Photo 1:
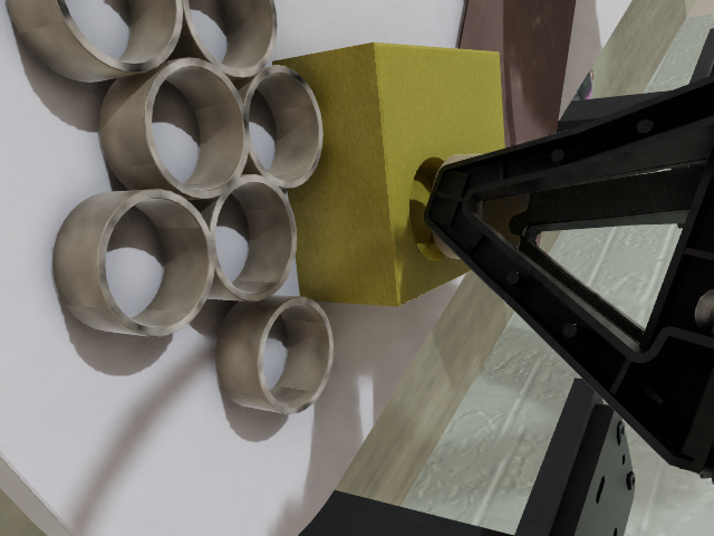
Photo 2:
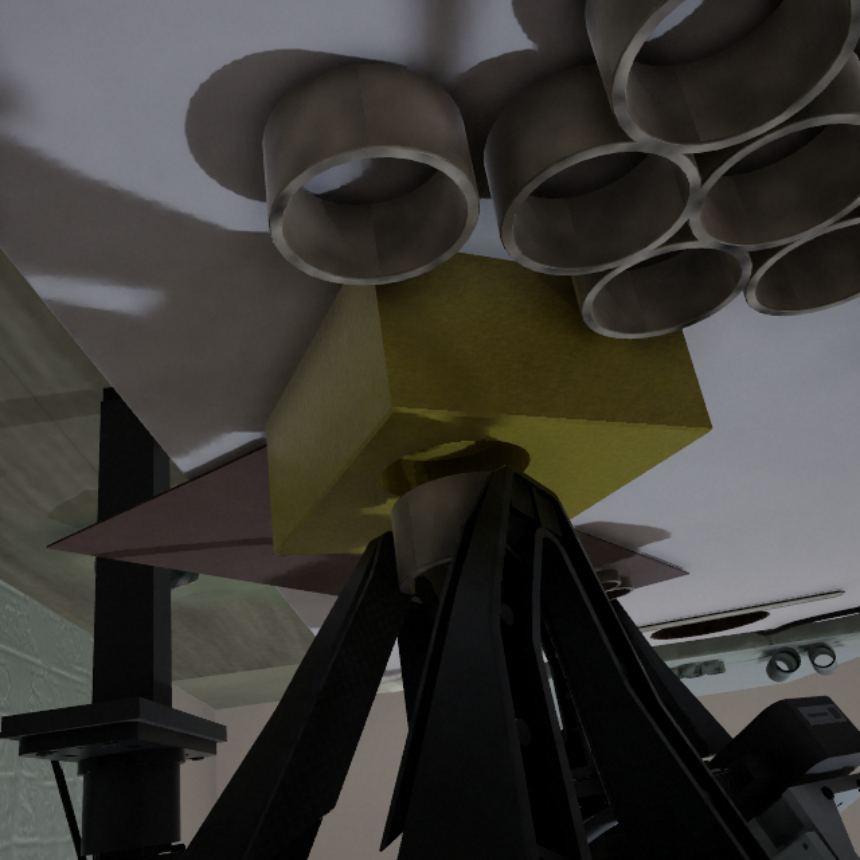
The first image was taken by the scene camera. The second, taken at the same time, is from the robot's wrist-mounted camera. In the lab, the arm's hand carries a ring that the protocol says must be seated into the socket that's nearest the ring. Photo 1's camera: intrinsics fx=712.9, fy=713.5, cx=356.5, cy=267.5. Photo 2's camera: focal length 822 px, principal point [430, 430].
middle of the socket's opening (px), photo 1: [436, 209]
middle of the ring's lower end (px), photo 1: [457, 206]
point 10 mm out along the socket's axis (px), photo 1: [472, 208]
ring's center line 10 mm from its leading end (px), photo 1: [494, 208]
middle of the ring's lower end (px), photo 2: [466, 506]
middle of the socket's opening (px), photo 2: [455, 472]
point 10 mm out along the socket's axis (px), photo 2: [464, 527]
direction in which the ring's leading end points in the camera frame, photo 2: [-0.12, -0.86, 0.49]
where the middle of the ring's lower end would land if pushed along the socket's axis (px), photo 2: [460, 470]
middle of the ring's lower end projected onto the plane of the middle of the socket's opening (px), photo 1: [434, 207]
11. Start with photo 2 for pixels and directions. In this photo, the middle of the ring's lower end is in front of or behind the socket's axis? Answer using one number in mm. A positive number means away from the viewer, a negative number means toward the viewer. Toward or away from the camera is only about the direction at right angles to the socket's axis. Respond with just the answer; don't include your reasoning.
-0.4
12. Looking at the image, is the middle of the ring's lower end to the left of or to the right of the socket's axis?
right
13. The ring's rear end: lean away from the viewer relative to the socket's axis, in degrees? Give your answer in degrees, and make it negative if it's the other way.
-5
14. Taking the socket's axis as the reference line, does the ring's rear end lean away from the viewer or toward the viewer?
toward
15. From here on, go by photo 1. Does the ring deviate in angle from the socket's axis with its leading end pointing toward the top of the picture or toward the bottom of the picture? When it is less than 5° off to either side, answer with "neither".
neither
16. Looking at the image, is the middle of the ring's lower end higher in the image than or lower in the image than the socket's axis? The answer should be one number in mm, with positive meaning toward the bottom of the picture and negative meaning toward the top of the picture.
-0.5
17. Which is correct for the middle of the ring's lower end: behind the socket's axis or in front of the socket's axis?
in front
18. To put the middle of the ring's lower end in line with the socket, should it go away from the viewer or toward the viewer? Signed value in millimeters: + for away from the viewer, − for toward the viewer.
0.9
